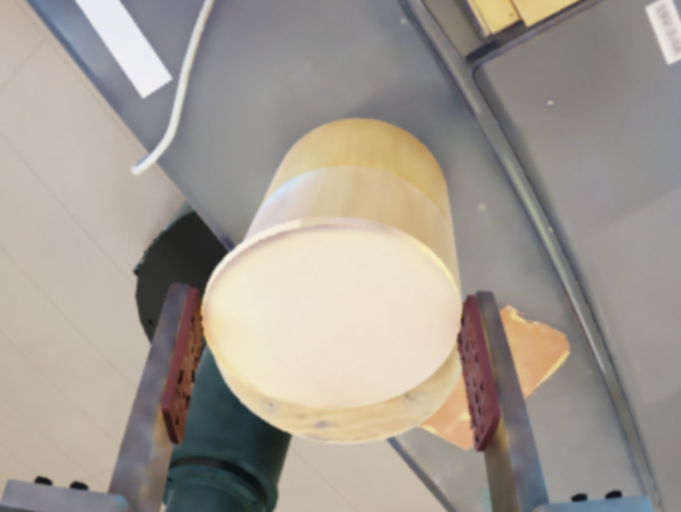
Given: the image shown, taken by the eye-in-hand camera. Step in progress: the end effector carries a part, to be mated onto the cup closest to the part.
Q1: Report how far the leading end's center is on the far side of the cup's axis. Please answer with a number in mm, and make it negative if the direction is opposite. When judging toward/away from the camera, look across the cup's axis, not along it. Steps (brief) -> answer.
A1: Leading end at (331, 323), cup at (333, 368)
Gap along the axis ≈ 8.8 mm
Pushed straight on, it lands at (334, 305)
Its miss has a component of 63.1 px closer to the camera
Scale that way ≈ 2.53 px/mm
Offset = 63.1 / 2.53 = 24.9 mm
=> -24.9

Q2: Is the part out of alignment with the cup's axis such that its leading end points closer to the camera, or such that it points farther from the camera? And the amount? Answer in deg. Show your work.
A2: Leading end at (331, 323)
10 mm back along its center line: (331, 349)
If it were straight, that would be at (327, 345)
The difference has a component of 3.2 px farther from the camera
At about 2.85 px/mm, that's 3.2 / 2.85 = 1.1 mm
Its rear end leans asin(1.1 / 10) = 6° that way, so its leading end points closer to the camera
=> 6 deg closer

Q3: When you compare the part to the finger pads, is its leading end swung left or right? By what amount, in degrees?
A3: Hard to tell from this view: somewhere between 11 deg left and 22 deg right. A closer look or another angle would help.

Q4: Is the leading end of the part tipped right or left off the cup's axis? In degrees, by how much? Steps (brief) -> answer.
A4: Leading end at (331, 323)
10 mm back along its center line: (331, 349)
If it were straight, that would be at (327, 345)
The difference has a component of 4.8 px right
At about 3.73 px/mm, that's 4.8 / 3.73 = 1.3 mm
Its rear end leans asin(1.3 / 10) = 7° that way, so its leading end points left
=> 7 deg left

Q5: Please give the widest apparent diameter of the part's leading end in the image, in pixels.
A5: 256

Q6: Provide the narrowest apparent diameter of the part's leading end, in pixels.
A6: 186

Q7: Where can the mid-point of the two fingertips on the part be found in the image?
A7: (332, 311)

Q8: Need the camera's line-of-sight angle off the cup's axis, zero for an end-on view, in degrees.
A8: 42

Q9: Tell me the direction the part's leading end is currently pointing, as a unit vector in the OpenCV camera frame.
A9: [0.05, -0.65, 0.75]

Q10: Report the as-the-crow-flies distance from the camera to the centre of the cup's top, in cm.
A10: 18.6 cm

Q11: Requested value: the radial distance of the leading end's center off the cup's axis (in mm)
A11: 25.1
